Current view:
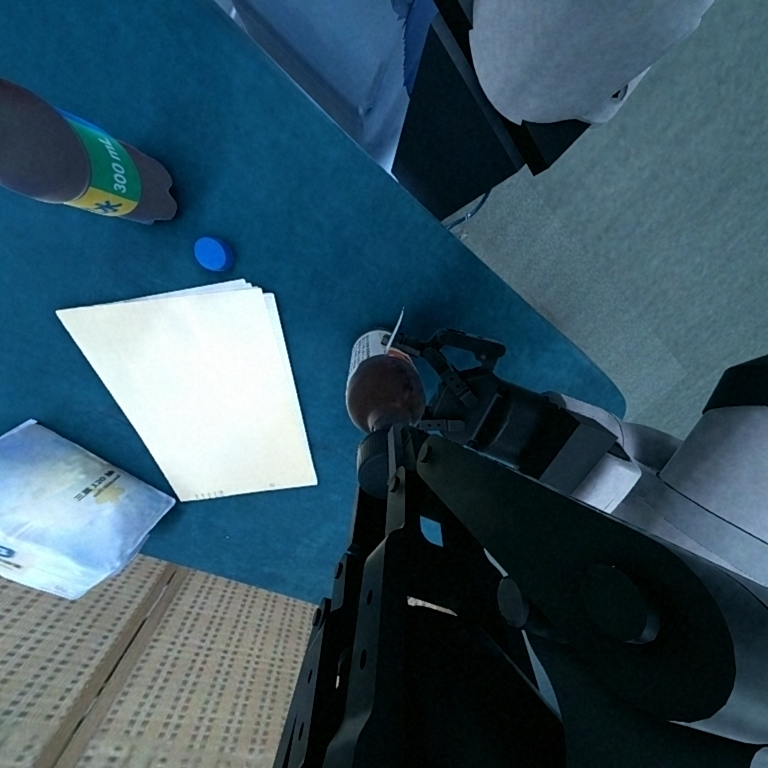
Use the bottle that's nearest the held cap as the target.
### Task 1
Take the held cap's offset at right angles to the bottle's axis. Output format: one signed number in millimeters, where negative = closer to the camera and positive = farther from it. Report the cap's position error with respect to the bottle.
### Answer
-7.8
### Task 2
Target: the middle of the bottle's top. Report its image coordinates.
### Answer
(392, 436)
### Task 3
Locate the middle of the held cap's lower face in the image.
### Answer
(385, 451)
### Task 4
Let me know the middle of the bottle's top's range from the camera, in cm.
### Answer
16.2 cm
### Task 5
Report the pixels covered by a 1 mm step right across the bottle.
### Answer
1.6
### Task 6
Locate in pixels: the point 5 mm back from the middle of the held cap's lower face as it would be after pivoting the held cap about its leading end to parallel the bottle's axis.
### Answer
(386, 458)
